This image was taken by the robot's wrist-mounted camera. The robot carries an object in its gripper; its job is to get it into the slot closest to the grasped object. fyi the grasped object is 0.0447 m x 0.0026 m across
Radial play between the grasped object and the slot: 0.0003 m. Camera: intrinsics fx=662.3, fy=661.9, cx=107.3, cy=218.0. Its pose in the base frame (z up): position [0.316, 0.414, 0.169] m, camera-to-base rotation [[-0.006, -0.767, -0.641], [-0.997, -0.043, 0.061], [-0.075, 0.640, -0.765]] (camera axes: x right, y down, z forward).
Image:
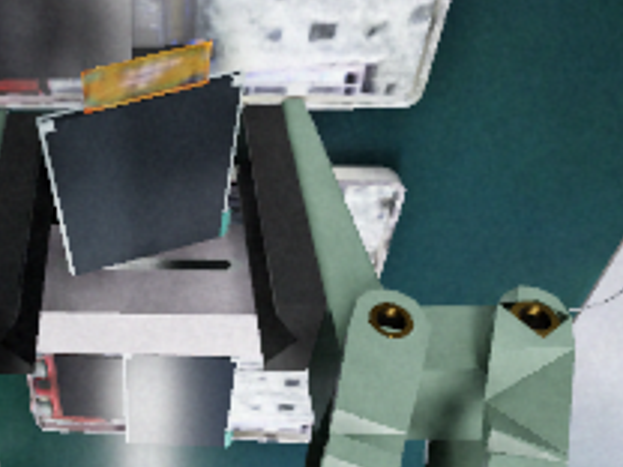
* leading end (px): (150, 253)
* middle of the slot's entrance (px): (148, 264)
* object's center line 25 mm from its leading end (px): (148, 200)
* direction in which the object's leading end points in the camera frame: [0.08, 0.55, 0.83]
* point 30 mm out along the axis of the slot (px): (146, 218)
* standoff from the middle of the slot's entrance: 2 mm
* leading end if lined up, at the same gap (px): (148, 262)
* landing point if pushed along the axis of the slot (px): (150, 255)
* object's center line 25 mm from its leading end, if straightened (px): (148, 214)

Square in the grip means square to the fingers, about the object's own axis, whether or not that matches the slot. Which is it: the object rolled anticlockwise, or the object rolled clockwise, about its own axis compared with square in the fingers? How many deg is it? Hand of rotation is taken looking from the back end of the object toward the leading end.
anticlockwise, 16°

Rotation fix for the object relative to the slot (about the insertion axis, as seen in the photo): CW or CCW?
CW

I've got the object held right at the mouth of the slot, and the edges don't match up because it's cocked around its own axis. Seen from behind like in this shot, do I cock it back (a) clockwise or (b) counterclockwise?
a

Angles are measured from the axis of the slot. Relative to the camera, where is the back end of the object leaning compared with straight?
Away from the camera

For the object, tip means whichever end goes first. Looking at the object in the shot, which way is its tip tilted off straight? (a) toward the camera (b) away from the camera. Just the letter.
a

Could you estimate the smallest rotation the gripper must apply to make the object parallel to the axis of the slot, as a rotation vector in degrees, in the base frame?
[1, -9, 0]

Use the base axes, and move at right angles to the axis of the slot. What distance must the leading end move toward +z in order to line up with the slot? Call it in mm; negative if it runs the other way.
2

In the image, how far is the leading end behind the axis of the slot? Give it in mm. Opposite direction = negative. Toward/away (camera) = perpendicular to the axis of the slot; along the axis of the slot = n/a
2

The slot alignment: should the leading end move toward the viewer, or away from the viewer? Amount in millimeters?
toward, 2 mm

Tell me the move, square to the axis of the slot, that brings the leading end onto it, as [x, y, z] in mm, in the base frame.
[-1.1, 0.5, 2.3]
